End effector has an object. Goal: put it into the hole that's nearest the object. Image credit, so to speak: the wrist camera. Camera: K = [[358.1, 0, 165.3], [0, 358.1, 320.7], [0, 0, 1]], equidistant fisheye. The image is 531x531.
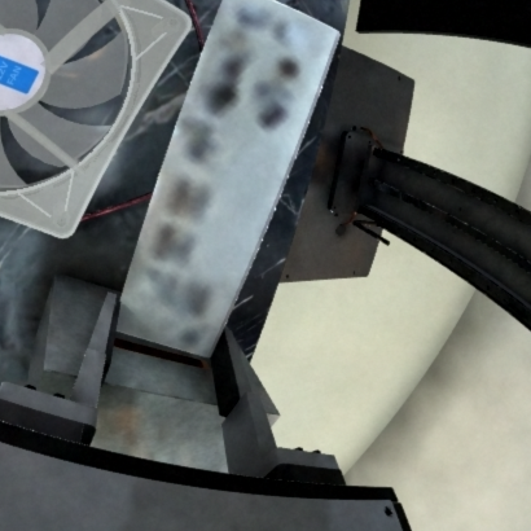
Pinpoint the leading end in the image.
(161, 344)
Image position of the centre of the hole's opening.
(156, 353)
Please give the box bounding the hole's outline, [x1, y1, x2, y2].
[105, 336, 202, 367]
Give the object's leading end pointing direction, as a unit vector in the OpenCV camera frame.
[-0.32, 0.86, 0.41]
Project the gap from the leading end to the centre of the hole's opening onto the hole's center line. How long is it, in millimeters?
6.7 mm
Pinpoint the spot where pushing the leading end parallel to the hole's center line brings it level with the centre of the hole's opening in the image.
(156, 354)
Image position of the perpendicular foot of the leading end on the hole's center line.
(162, 342)
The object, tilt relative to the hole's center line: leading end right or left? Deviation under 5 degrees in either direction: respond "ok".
right
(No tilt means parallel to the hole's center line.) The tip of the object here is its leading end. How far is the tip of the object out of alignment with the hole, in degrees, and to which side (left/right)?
7 degrees, right
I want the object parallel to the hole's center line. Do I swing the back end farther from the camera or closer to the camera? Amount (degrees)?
0 degrees
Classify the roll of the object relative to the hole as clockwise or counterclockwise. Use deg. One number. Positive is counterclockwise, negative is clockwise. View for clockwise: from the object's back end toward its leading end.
-15
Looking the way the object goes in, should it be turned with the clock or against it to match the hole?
Against it
